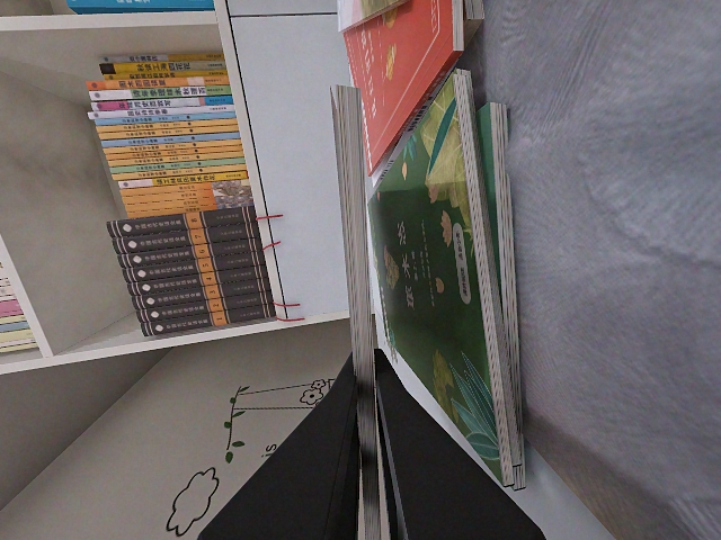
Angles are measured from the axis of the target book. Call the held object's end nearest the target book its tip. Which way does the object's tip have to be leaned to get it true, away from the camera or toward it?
Away
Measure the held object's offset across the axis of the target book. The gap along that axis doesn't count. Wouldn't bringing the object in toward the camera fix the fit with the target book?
No
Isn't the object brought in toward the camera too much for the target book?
Yes
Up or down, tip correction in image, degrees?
Up 5.9°
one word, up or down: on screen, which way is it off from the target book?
down
